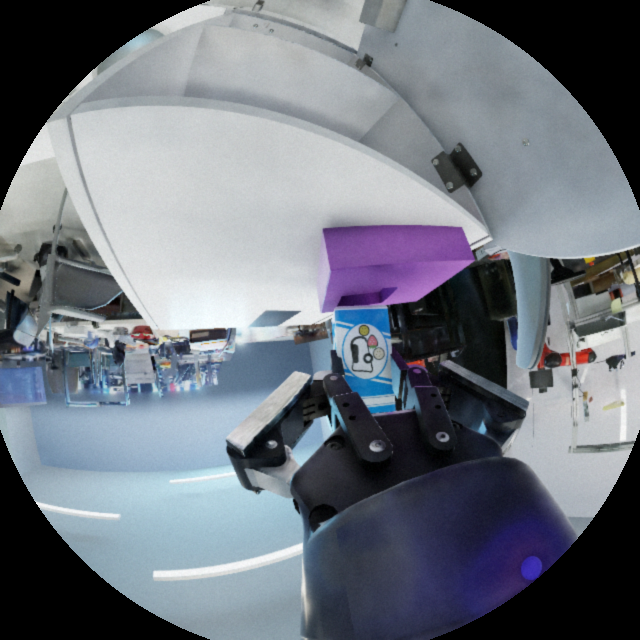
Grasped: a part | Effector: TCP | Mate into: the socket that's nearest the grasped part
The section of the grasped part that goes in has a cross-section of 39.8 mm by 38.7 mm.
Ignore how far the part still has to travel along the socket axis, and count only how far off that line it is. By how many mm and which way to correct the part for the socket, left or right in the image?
8 mm right

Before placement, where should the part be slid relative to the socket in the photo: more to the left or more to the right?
It should be slid more to the right.

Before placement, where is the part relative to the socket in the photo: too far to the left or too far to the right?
It's too far to the left.

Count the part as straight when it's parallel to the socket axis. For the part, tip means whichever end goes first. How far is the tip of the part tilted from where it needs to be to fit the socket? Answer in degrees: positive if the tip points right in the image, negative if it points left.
+5°
